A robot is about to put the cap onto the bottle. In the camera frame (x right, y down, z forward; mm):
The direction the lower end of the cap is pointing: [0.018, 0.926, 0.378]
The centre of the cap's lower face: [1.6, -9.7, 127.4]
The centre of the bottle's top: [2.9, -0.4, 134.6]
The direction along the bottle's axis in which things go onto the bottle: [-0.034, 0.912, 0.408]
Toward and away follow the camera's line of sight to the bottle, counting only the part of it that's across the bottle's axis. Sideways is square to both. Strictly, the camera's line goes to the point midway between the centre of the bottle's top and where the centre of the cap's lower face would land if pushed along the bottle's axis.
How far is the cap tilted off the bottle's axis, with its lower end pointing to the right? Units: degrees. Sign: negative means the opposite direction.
+3

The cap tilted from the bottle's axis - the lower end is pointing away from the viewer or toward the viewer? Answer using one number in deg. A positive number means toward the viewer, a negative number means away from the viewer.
+2

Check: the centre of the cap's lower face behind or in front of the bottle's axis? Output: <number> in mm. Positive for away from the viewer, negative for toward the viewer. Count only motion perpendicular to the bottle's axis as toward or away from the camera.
-3

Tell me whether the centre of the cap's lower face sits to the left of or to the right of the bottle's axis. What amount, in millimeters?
Left, 2 mm
